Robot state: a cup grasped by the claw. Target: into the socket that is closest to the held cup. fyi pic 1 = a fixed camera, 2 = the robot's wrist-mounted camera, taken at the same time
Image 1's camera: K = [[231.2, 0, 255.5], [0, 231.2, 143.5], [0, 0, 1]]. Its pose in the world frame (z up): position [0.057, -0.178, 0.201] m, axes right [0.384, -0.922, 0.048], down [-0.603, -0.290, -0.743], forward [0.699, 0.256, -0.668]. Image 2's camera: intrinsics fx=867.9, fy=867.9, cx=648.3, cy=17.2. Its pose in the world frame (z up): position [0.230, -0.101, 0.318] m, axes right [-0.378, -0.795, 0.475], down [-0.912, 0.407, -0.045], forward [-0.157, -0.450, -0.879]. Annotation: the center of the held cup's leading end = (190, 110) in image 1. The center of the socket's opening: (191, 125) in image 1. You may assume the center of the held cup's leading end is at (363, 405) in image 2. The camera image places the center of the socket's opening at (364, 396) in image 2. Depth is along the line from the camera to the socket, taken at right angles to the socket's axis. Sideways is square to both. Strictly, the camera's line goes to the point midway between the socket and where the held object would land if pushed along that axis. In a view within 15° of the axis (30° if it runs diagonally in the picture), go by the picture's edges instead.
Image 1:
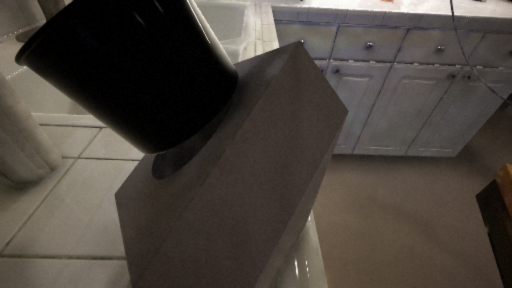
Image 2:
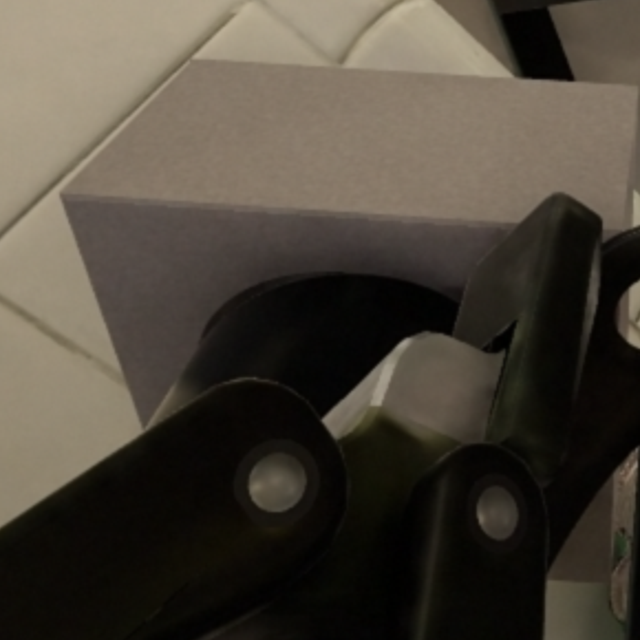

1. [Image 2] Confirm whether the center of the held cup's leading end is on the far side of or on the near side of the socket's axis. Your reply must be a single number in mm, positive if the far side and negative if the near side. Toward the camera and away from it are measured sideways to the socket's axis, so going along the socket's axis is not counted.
-6.5
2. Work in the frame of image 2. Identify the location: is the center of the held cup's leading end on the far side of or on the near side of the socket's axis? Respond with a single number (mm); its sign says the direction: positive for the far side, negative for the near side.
-6.5
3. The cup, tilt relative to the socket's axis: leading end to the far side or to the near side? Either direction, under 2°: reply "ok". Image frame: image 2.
Far side
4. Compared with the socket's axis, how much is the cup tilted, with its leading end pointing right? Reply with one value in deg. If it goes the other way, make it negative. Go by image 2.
-3
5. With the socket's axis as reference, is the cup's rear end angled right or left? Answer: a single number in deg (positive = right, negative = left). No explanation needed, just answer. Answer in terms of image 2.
3
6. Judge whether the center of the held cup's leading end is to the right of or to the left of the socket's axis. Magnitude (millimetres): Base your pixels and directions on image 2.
Right, 0.4 mm
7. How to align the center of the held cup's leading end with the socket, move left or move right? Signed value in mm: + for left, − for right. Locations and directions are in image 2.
0.4
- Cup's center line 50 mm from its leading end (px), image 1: (118, 30)
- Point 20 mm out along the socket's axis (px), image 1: (163, 103)
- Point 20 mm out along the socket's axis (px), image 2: (331, 481)
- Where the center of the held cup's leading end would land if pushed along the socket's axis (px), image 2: (373, 379)
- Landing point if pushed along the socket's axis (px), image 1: (199, 117)
